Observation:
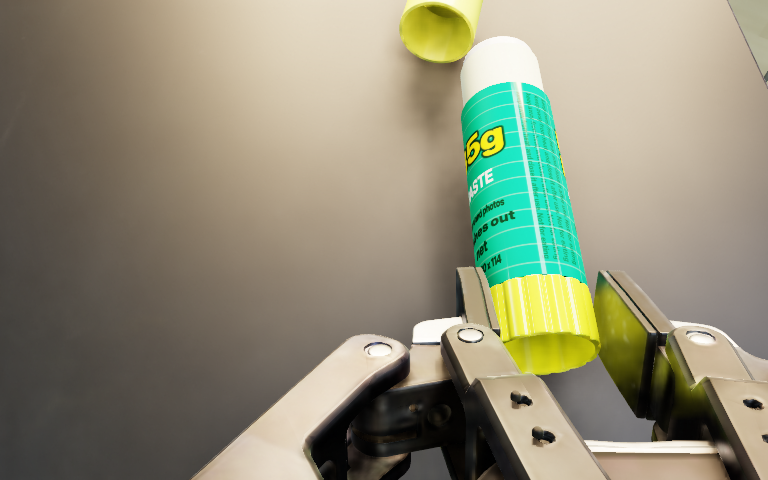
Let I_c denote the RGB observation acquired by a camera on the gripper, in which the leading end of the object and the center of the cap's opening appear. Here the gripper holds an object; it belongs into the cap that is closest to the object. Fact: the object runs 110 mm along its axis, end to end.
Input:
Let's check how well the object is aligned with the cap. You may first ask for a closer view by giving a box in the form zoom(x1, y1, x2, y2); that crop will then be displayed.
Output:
zoom(330, 0, 690, 360)
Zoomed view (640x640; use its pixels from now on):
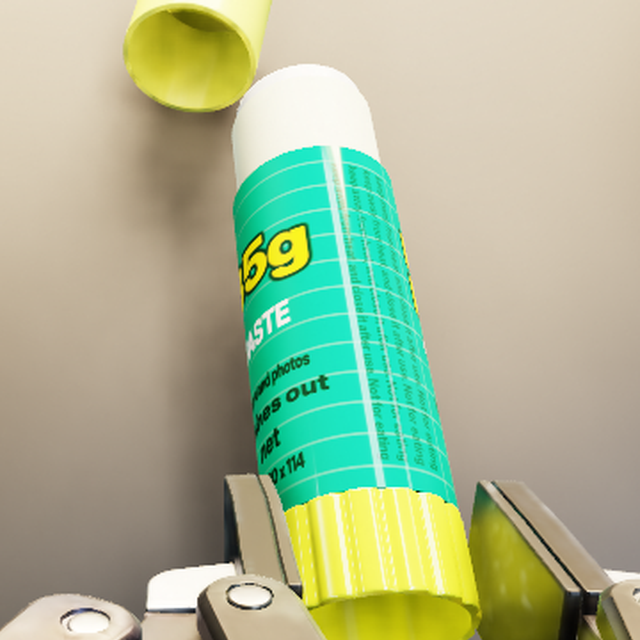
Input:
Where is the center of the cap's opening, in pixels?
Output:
(188, 60)
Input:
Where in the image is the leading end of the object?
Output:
(298, 112)
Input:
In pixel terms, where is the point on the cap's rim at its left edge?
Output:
(128, 46)
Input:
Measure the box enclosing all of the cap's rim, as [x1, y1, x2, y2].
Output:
[129, 7, 250, 109]
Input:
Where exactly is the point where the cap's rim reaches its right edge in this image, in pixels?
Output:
(249, 74)
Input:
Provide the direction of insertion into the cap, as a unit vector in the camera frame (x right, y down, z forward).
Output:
[0.24, -0.83, 0.50]
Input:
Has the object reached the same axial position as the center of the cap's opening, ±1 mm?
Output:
no
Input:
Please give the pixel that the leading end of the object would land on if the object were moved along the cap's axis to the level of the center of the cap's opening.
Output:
(314, 32)
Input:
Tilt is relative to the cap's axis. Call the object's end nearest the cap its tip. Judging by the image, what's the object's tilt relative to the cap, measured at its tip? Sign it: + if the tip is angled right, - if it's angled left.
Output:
-14°
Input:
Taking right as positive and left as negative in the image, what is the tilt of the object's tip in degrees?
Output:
-14°
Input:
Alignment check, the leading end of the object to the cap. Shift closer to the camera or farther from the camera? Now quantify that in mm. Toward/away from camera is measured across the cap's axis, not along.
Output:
farther, 14.8 mm
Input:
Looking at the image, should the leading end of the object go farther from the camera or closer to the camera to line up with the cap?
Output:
farther
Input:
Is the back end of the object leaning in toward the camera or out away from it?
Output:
toward
